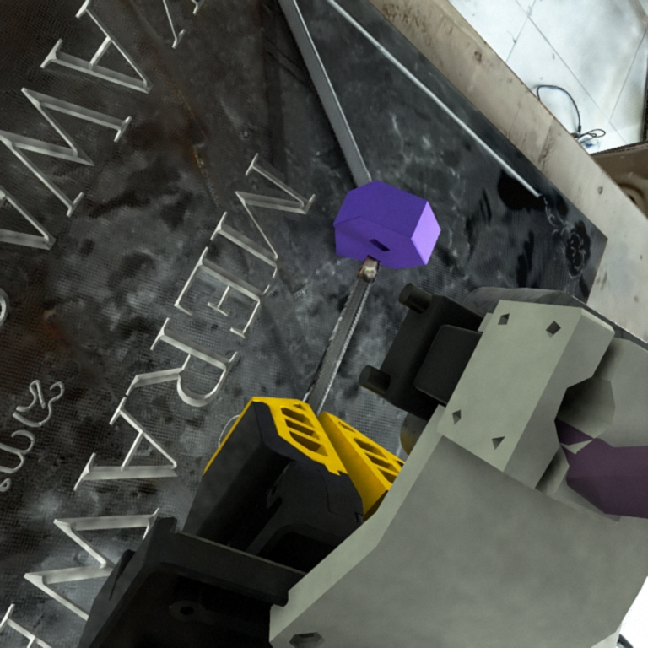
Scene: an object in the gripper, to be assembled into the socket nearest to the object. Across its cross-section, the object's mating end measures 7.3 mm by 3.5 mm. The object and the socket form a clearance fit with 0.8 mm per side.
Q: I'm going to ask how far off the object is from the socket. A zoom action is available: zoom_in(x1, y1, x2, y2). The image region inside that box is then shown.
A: zoom_in(310, 230, 420, 340)
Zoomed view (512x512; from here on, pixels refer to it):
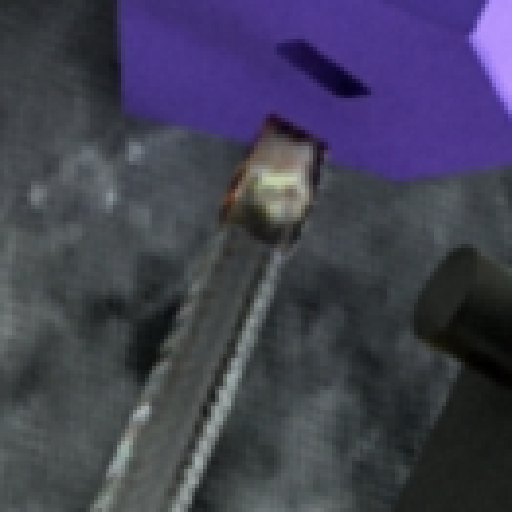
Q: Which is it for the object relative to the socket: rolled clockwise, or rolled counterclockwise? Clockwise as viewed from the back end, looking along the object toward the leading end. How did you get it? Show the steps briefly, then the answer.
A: Across its leading end, its midline runs from [269, 111] to [330, 147]
Matched to the socket, that would run from [272, 110] to [327, 148]
So it's rolled about 10° counterclockwise
Final answer: counterclockwise
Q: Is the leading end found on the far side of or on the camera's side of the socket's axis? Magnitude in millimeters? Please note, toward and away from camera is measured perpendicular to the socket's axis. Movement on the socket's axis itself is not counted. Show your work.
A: Leading end at [300, 129], socket at [321, 69]
Gap along the axis ≈ 4.6 mm
Pushed straight in, it lands at [320, 83]
Its miss has a component of 13.6 px away from the camera
Scale that way ≈ 4.5 px/mm
Offset = 13.6 / 4.5 = 3.0 mm
Final answer: far side, 3.0 mm
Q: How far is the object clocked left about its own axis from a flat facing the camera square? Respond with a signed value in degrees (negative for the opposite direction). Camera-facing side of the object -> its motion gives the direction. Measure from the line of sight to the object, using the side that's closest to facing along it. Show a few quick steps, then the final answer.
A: Across its leading end, its midline runs from [269, 111] to [330, 147]
Square to the camera, that would run from [265, 115] to [334, 144]
So it's rolled about 19° right
Final answer: -19
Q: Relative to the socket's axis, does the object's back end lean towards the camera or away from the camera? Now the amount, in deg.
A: away, 1 deg
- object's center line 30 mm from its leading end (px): [170, 437]
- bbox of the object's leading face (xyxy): [267, 111, 332, 147]
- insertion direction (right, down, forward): [0.40, -0.89, 0.22]
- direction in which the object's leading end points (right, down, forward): [0.39, -0.90, 0.21]
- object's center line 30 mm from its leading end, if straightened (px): [166, 435]
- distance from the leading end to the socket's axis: 3.1 mm
